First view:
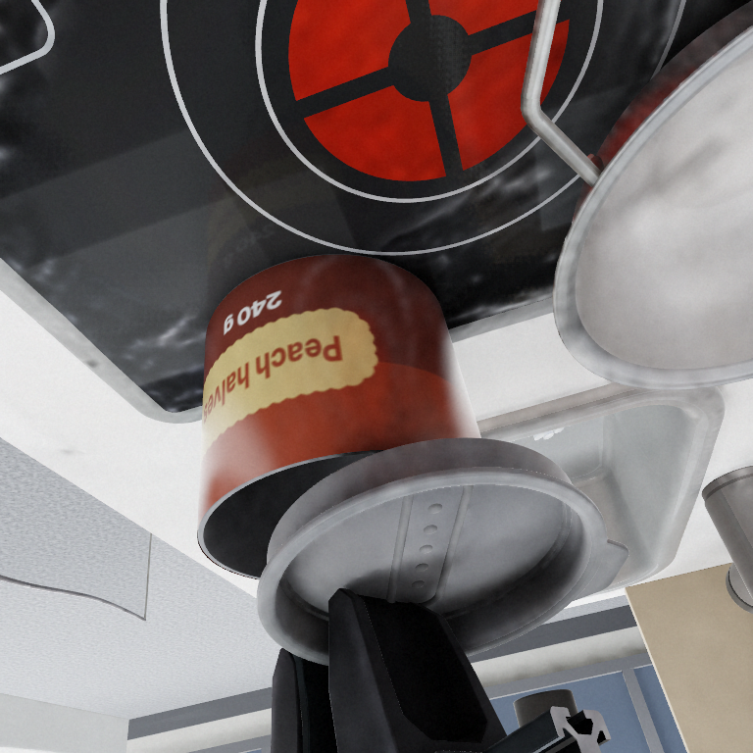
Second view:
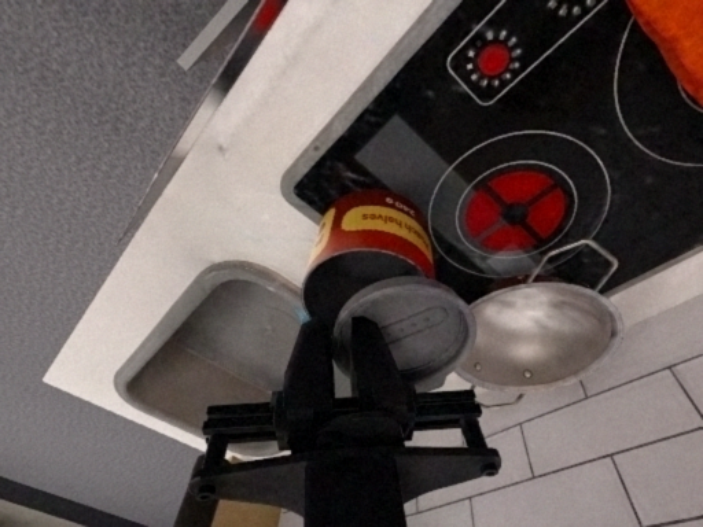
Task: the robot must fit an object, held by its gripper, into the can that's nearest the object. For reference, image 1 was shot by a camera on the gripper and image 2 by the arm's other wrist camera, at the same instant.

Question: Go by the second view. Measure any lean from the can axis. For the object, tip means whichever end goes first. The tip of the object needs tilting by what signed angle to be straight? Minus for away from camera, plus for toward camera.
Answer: +4.7°
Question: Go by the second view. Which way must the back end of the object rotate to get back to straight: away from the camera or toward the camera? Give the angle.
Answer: Away from the camera, 4.7°
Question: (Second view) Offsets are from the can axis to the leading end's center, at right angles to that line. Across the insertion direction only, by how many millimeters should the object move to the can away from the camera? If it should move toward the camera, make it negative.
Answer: -6.5 mm
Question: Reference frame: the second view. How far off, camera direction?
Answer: 6.5 mm too far from the camera.
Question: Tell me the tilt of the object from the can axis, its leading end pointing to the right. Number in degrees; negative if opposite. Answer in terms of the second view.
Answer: -9.8
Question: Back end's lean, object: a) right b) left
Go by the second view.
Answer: a
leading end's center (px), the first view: (424, 542)
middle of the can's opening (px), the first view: (352, 528)
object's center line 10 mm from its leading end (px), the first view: (436, 587)
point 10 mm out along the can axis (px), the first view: (357, 573)
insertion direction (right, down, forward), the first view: [-0.15, -0.78, 0.60]
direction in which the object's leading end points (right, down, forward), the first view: [-0.16, -0.65, 0.74]
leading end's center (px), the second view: (400, 328)
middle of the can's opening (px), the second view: (368, 302)
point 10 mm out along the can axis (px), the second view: (366, 317)
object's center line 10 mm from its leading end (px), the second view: (404, 343)
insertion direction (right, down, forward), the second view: [0.09, -0.63, 0.77]
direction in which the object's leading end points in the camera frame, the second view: [-0.08, -0.56, 0.82]
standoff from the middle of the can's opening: 9.3 mm
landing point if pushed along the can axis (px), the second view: (400, 313)
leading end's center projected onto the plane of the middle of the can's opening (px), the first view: (415, 499)
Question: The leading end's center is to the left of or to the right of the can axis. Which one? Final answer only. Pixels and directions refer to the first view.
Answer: right
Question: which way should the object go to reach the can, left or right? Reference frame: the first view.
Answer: left
